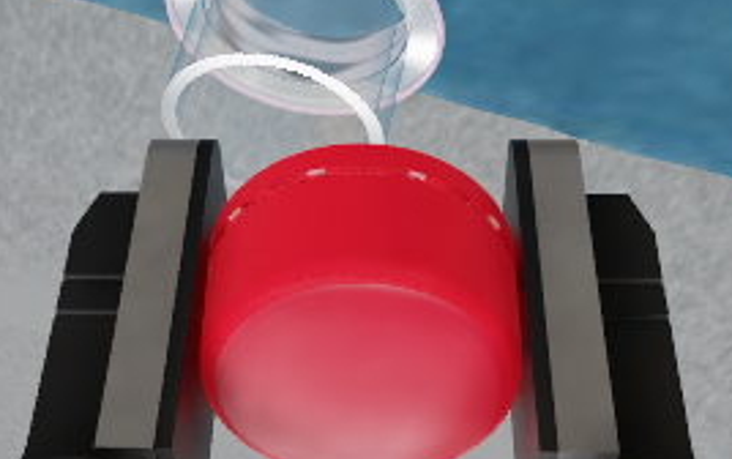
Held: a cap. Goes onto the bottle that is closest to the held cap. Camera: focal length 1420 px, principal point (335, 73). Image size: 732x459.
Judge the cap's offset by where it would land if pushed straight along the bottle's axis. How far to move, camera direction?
2 mm away from the camera.
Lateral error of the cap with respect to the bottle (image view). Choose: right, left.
Right
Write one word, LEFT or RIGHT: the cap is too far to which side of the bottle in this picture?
RIGHT
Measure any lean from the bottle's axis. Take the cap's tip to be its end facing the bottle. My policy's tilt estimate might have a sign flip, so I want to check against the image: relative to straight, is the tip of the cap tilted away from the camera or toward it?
The tip is tilted away from the camera.
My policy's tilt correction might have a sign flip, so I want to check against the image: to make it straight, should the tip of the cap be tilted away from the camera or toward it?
The tip should be tilted toward the camera.
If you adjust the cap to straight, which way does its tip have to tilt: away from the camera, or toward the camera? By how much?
Toward the camera, 14 degrees
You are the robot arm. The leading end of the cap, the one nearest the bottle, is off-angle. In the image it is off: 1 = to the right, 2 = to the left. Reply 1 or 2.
2
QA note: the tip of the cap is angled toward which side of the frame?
Left
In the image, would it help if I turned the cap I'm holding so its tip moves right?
Yes
